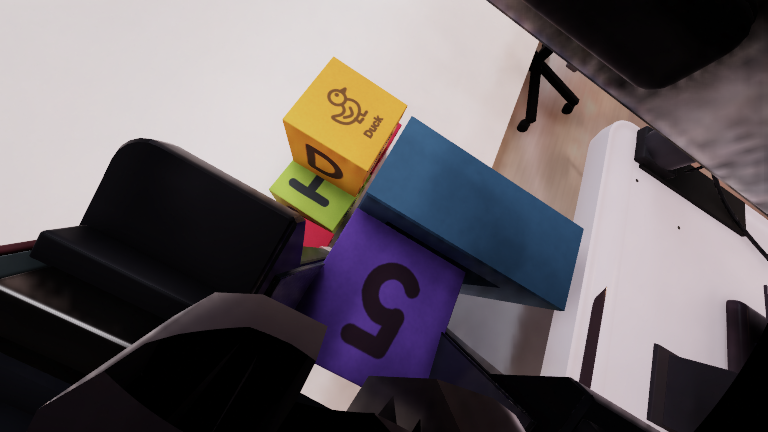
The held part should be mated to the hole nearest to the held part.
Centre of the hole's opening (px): (419, 258)
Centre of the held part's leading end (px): (393, 250)
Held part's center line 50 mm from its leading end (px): (339, 358)
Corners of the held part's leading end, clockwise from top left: (357, 206), (466, 272), (415, 277), (341, 234)
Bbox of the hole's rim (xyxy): [364, 220, 500, 287]
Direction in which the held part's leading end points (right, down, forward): [0.44, -0.81, 0.38]
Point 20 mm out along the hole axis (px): (401, 298)
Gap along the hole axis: 0.2 cm
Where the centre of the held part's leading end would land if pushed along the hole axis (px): (395, 245)

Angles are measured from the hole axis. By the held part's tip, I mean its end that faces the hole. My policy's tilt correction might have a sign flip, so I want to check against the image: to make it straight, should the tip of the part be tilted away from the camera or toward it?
The tip should be tilted toward the camera.

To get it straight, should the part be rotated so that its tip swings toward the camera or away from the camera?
Toward the camera

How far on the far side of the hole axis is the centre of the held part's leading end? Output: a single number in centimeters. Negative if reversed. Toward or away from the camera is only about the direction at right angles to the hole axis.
0.0

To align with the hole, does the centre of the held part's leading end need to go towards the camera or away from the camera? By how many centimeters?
0.0 cm

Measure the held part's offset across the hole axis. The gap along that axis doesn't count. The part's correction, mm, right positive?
13 mm

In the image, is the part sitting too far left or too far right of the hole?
Left

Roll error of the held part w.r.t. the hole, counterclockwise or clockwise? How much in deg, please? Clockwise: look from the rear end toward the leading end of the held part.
0°

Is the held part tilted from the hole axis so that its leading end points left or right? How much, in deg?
Left, 1°

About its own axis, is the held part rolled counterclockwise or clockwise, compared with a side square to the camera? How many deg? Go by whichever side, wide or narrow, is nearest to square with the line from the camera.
Clockwise, 12°
